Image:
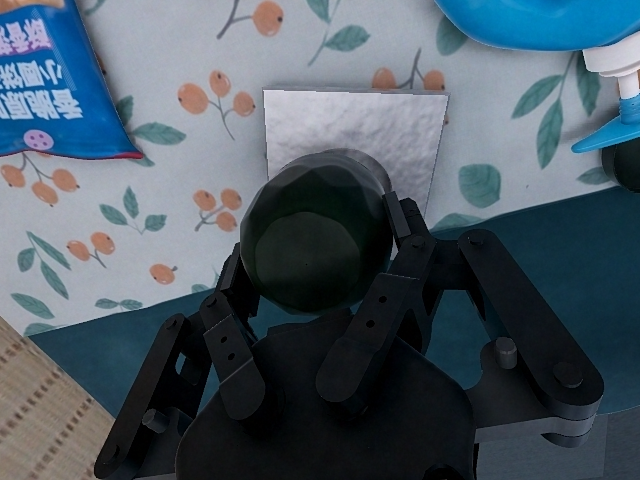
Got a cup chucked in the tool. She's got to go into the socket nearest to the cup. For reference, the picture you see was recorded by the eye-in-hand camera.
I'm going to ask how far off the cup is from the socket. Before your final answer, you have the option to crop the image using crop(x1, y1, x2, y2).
crop(160, 60, 500, 400)
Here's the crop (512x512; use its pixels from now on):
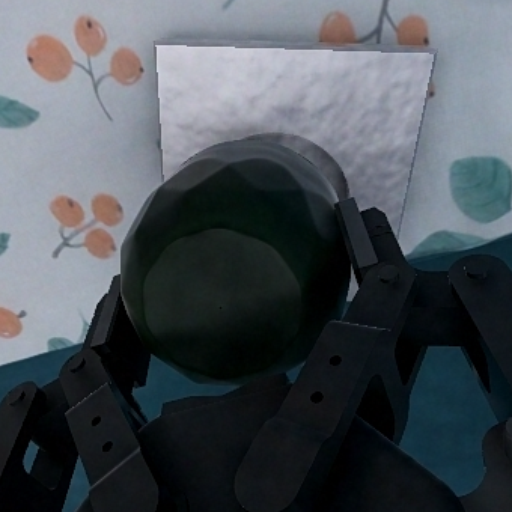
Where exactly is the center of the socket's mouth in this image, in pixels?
(272, 210)
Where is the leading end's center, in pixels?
(247, 238)
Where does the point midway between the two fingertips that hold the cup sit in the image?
(238, 255)
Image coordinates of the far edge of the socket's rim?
(270, 276)
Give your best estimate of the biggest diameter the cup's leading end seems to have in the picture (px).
193 px
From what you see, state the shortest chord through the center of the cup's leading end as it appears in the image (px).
184 px
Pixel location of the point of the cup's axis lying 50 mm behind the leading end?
(230, 282)
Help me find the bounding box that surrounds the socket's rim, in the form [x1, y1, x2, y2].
[196, 132, 350, 276]
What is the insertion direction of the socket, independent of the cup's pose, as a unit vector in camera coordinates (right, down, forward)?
[0.05, -0.49, 0.87]
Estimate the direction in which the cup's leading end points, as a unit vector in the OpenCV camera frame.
[0.12, -0.34, 0.93]
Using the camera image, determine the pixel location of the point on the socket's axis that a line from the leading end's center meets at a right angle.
(274, 263)
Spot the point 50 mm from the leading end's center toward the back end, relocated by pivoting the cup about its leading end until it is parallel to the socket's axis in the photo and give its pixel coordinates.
(242, 307)
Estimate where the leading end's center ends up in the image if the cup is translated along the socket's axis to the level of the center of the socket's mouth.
(251, 189)
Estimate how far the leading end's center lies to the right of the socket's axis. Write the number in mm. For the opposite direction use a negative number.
-11.1
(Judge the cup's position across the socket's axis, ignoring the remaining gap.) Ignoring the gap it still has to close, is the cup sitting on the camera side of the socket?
Yes
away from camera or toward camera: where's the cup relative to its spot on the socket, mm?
toward camera, 11.2 mm
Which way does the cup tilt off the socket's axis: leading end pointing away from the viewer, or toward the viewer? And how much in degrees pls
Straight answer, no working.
away, 9.9°
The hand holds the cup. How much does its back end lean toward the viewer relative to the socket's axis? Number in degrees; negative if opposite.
+9.9
